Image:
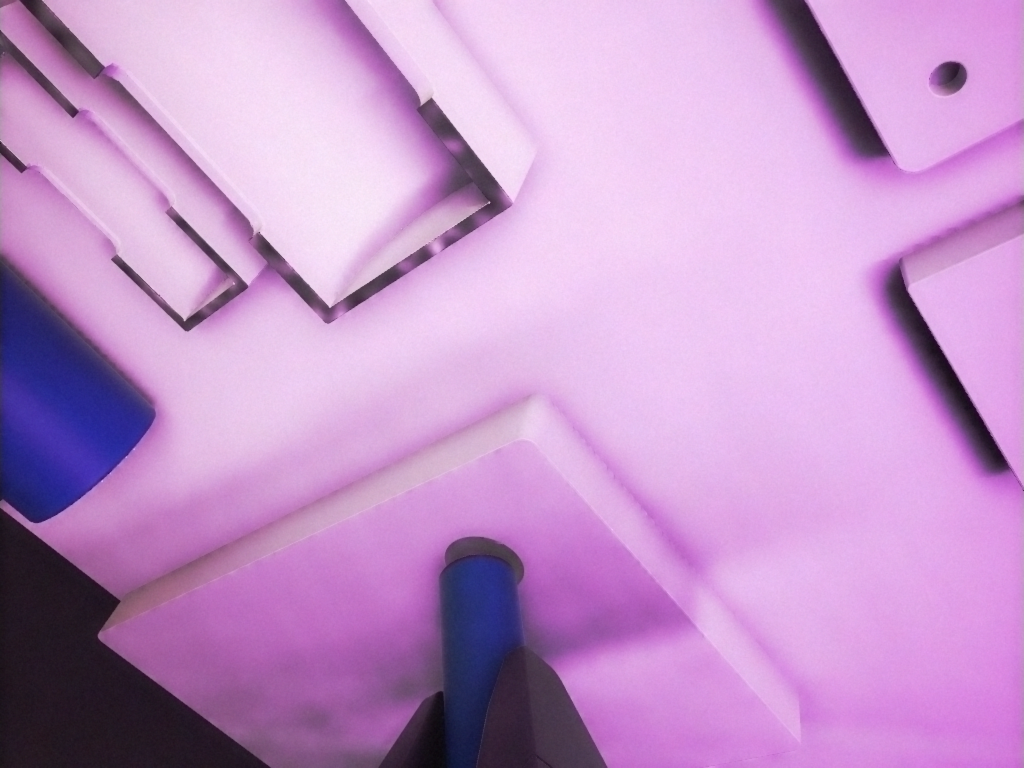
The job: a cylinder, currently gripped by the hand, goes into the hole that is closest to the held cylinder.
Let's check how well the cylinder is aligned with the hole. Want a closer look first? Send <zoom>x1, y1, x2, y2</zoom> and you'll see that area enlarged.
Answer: <zoom>290, 460, 570, 740</zoom>
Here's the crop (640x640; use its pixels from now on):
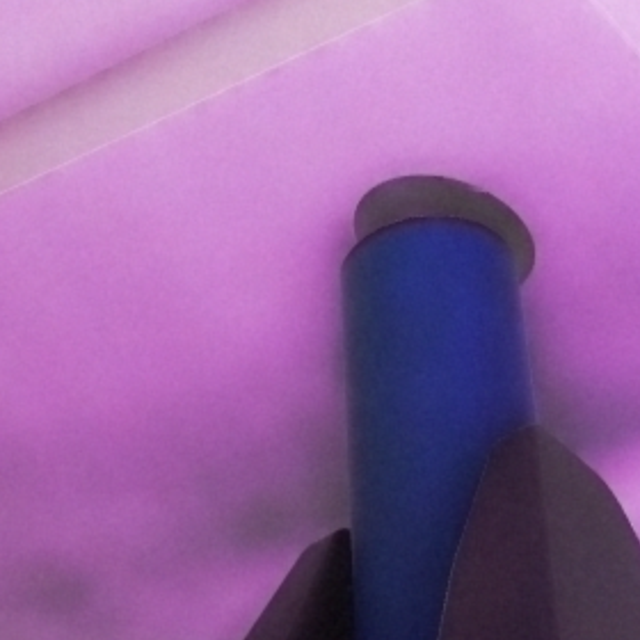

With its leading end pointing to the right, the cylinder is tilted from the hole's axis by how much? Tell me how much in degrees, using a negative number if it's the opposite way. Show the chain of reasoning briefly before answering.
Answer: Leading end at [427, 270]
20 mm back along its center line: [445, 467]
If it were straight, that would be at [368, 463]
The difference has a component of 74.7 px to the right
At about 12.5 px/mm, that's 74.7 / 12.5 = 6.0 mm
Its back end leans asin(6.0 / 20) = 17° that way, so its leading end points to the left
So: -17

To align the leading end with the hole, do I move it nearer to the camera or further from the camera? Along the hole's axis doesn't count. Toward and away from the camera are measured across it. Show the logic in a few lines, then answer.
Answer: Leading end at [427, 270], hole at [443, 241]
Gap along the axis ≈ 5.9 mm
Pushed straight in, it lands at [443, 220]
Its miss has a component of 20.3 px nearer to the camera
Scale that way ≈ 7.08 px/mm
Offset = 20.3 / 7.08 = 2.9 mm
So: Further

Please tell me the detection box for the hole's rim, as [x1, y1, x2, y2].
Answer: [353, 176, 533, 302]
